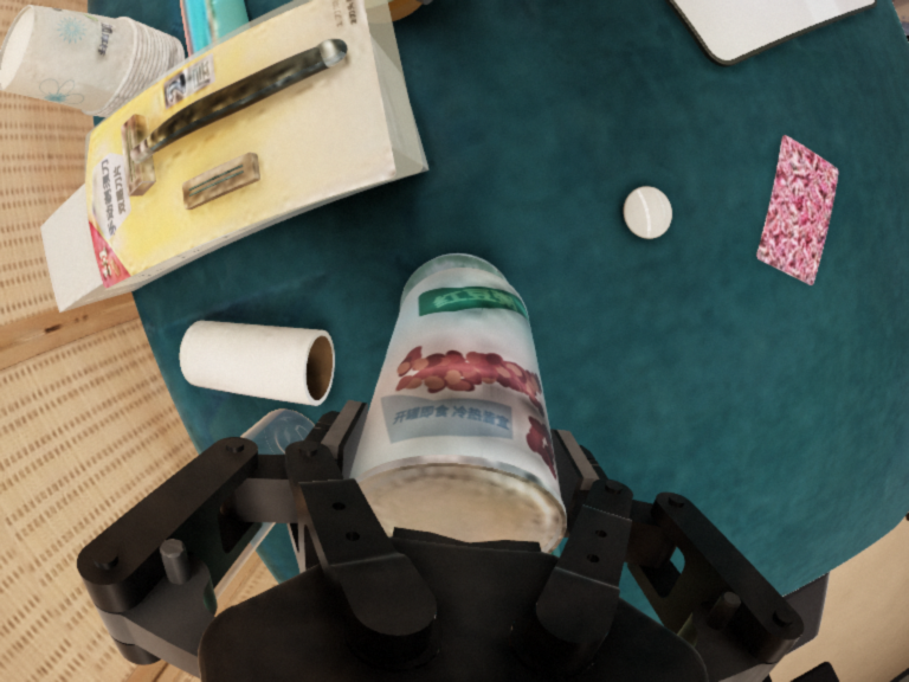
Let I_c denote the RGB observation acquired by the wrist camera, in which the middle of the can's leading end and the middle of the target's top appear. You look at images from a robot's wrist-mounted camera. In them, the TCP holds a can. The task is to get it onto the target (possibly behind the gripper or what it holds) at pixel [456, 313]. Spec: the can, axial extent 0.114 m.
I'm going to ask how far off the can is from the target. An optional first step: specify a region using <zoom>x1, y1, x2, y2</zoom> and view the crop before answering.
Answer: <zoom>260, 180, 650, 570</zoom>
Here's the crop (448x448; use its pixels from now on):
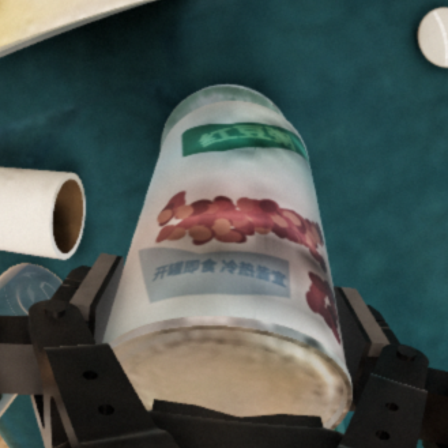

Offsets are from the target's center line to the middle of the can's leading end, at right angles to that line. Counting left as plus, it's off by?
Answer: -7 mm

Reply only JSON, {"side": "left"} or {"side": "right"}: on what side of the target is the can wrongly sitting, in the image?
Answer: {"side": "right"}

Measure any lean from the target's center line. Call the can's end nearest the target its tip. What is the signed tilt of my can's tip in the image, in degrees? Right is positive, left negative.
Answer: -4°

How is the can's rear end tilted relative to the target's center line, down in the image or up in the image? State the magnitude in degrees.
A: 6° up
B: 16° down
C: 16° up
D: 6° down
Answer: B

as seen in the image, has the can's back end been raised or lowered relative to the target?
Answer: it's been lowered.
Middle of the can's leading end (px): (233, 170)
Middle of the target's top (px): (225, 153)
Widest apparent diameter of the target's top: 135 px
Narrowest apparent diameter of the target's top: 129 px
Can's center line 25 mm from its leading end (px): (232, 203)
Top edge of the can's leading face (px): (233, 100)
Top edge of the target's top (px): (225, 84)
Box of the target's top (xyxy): [159, 85, 293, 217]
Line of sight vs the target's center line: 14°
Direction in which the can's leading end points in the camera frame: [0.04, -0.54, 0.84]

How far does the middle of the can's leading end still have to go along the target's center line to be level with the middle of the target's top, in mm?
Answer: Can't tell exactly from nearly end-on: roughly 25 to 50 mm. A side view would settle it.
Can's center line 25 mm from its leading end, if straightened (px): (227, 187)
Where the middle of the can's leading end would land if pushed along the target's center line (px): (239, 155)
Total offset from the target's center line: 7 mm
